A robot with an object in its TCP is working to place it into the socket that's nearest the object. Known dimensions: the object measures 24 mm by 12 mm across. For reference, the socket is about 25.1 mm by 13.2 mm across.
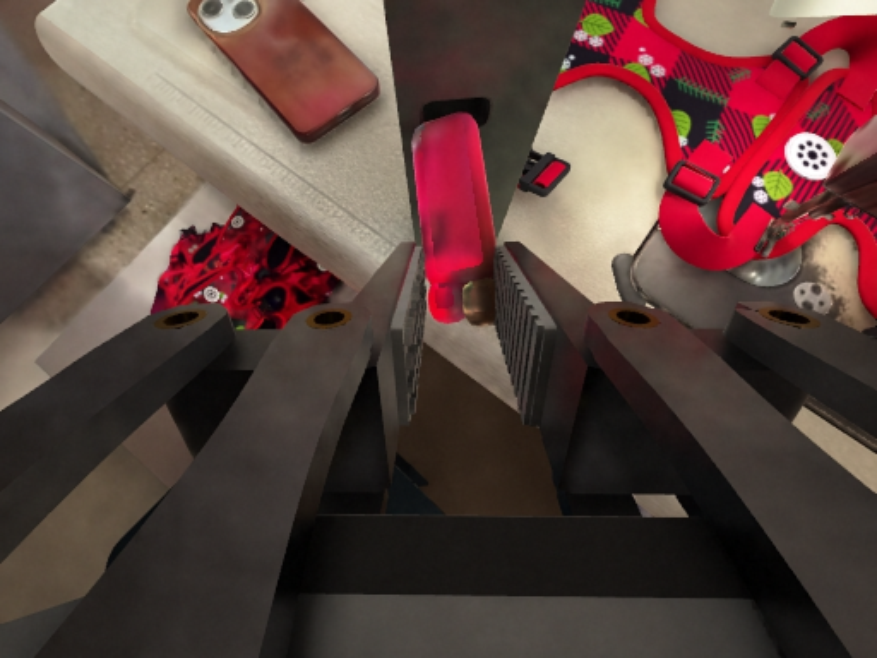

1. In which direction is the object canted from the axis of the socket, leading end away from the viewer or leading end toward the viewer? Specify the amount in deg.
toward, 1°

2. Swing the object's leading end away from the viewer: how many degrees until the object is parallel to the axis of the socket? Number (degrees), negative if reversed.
1

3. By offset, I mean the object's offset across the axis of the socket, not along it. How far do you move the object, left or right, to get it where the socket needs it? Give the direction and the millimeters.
5.0 mm right

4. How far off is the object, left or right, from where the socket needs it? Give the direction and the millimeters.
5.0 mm left

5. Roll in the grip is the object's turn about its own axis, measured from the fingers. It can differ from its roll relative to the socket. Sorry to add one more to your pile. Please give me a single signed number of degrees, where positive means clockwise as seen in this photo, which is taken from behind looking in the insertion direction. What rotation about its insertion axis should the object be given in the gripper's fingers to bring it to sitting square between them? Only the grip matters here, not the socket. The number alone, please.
14

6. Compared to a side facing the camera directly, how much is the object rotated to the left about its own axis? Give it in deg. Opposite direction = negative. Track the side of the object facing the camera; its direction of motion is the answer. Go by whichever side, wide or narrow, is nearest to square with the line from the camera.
8

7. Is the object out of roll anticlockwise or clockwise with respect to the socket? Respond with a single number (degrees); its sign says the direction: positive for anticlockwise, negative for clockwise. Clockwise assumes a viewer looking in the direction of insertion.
16

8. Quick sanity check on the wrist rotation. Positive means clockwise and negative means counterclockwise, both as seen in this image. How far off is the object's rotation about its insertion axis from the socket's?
-16°

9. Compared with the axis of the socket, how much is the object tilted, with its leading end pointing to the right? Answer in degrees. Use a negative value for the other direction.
0

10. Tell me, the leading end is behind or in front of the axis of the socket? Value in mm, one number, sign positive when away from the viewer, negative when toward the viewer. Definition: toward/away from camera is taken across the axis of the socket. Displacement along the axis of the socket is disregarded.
-2.3
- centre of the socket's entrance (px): [456, 115]
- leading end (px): [443, 125]
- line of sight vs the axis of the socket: 46°
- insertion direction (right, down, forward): [-0.11, -0.97, 0.21]
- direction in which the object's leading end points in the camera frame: [-0.11, -0.97, 0.20]
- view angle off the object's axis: 48°
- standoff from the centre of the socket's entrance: 5.5 mm
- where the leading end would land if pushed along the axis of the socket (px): [441, 113]
